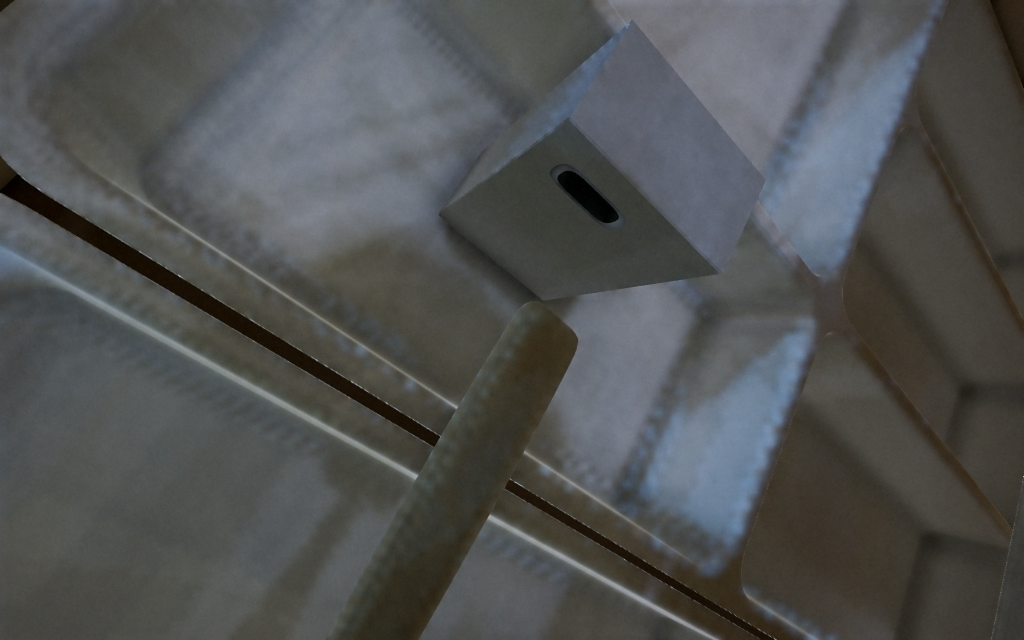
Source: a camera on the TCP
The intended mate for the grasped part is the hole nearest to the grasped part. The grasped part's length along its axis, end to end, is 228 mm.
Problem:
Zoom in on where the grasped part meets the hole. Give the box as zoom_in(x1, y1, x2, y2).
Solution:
zoom_in(390, 110, 880, 600)
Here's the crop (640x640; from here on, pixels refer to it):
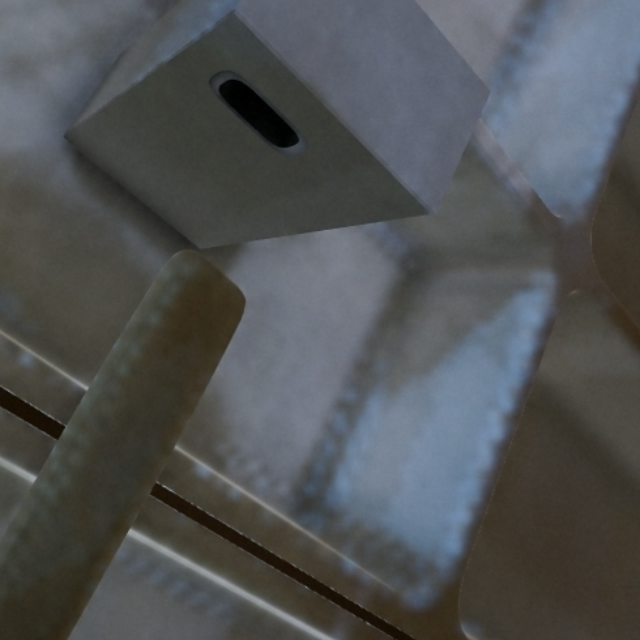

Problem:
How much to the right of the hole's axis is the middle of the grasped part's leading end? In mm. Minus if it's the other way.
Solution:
6.5

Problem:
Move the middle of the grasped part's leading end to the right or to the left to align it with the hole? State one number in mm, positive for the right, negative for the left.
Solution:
-6.5

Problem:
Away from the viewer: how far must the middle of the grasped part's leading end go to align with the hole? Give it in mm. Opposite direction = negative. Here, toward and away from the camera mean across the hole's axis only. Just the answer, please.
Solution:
6.5

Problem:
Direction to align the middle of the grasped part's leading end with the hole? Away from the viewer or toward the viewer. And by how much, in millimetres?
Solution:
6.5 mm away

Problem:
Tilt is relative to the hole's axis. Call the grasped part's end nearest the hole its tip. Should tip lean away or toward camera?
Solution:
toward
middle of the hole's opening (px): (258, 115)
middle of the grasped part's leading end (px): (216, 270)
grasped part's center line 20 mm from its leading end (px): (150, 384)
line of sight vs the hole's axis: 57°
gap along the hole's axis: 31.3 mm
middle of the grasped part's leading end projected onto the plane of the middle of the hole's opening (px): (303, 114)
